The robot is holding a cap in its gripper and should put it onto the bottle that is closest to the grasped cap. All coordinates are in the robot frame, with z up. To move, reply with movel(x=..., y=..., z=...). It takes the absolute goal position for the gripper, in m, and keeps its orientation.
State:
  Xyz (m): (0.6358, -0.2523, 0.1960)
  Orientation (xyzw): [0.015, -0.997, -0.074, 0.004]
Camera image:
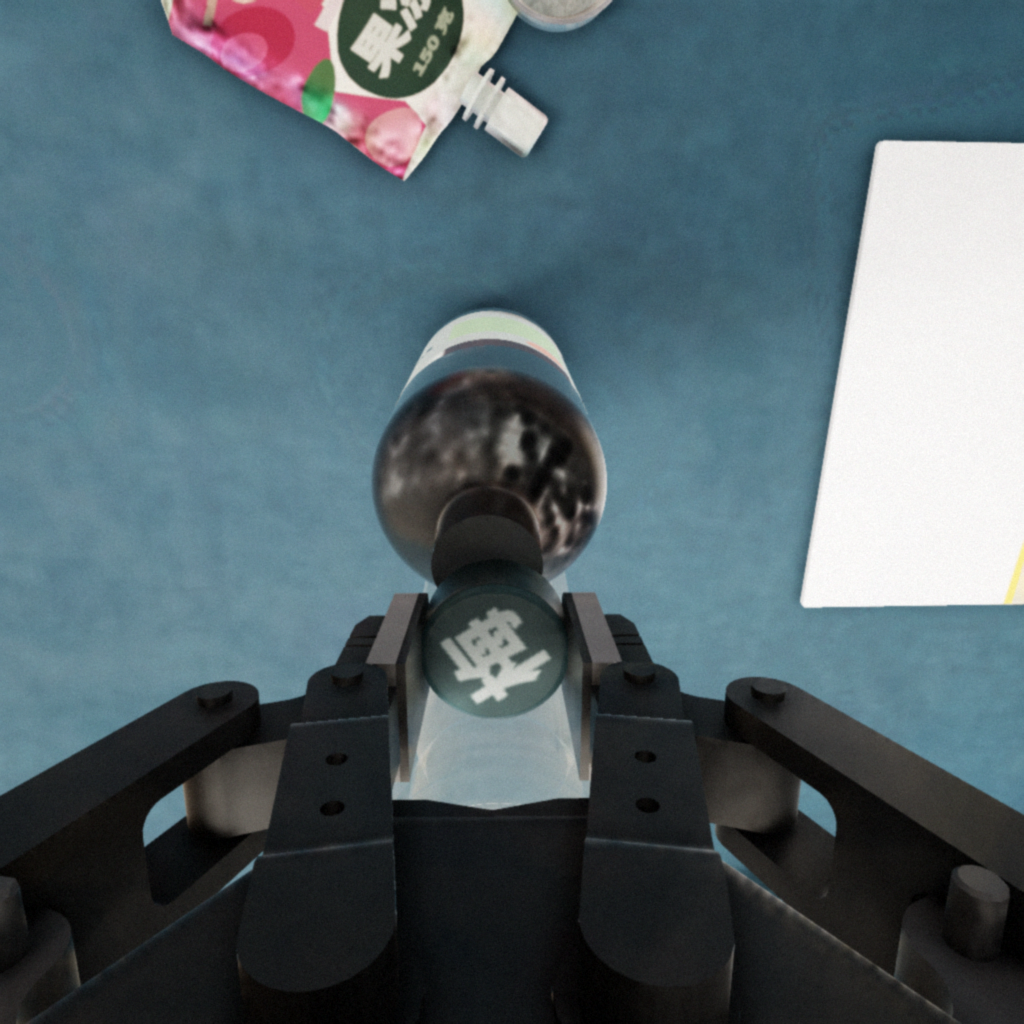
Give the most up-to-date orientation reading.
[0.015, -0.997, -0.074, 0.004]

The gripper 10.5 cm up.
movel(x=0.6358, y=-0.2523, z=0.3010)

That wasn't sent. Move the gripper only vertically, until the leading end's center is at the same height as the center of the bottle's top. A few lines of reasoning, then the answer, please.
Now at (0.6358, -0.2523, 0.1960)
Move by (0.0000, 0.0000, -0.0043)
x: 0.6358 + 0.0000 = 0.6358
y: -0.2523 + 0.0000 = -0.2523
z: 0.1960 - 0.0043 = 0.1917
So: movel(x=0.6358, y=-0.2523, z=0.1917)
